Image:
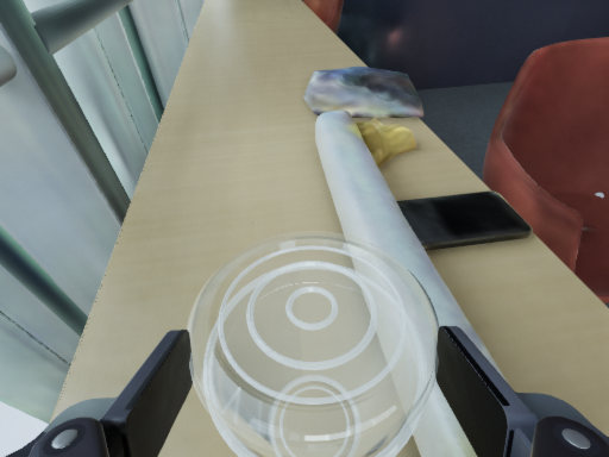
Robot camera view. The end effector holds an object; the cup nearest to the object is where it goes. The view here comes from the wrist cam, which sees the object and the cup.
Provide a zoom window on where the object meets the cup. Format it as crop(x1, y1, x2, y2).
crop(80, 87, 450, 457)
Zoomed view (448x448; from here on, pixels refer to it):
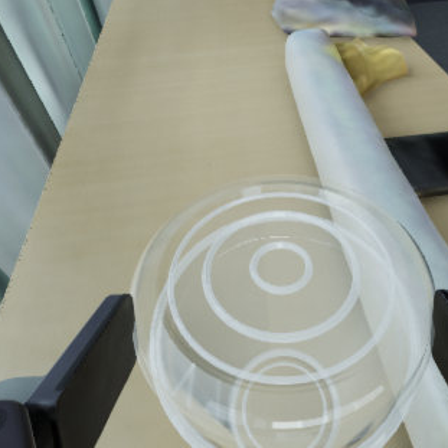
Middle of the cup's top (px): (284,312)
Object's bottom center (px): (281,281)
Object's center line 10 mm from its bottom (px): (281,262)
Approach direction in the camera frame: [0.02, 0.72, 0.70]
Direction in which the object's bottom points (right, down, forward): [0.02, 0.79, 0.61]
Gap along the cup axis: 14 mm
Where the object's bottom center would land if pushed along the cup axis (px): (281,301)
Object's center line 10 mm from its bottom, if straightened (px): (281,265)

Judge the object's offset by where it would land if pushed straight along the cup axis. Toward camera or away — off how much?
4 mm away from the camera.

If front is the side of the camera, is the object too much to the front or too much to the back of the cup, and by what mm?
Too much to the back, 4 mm.

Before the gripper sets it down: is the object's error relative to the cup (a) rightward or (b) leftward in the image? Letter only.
b

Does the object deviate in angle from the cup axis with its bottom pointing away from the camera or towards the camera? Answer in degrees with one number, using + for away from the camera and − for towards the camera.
-6

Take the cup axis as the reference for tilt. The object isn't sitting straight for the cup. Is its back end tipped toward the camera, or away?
Away
